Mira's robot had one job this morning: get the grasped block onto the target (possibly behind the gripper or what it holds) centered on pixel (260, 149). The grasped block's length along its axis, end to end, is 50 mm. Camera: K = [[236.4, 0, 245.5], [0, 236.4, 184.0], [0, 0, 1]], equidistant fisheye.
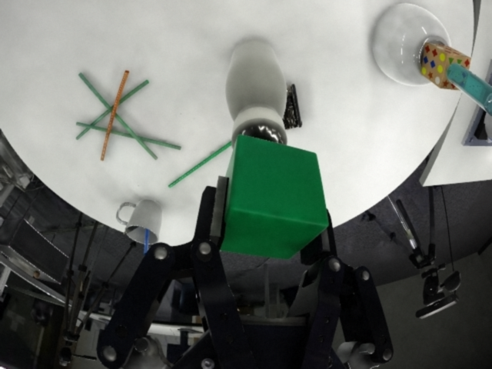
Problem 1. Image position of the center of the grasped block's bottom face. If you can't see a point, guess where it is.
(266, 169)
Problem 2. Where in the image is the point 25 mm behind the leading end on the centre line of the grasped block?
(266, 201)
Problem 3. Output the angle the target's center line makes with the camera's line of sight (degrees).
37.5
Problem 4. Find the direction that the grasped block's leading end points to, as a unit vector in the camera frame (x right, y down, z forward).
[0.05, -0.79, 0.61]
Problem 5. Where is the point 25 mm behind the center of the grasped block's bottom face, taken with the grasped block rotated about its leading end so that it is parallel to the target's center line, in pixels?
(268, 198)
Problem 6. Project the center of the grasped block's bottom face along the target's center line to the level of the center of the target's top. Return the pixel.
(264, 146)
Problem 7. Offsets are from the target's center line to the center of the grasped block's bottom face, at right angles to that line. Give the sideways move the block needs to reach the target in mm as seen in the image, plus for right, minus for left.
-3.4 mm
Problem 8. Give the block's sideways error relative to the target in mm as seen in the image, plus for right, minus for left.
+3.4 mm
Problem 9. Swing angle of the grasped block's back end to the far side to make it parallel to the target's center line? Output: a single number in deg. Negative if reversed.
-6.1
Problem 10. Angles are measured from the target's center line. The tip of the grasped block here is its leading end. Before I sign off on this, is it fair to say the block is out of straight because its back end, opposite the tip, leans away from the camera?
Yes
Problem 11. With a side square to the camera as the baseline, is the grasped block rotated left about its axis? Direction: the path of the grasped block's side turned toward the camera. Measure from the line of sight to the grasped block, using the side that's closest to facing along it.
no
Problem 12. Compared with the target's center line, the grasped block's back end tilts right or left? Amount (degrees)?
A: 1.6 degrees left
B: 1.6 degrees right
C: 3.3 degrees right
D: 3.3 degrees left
D
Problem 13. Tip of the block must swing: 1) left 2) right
1
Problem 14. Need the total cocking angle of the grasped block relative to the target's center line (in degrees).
6.9
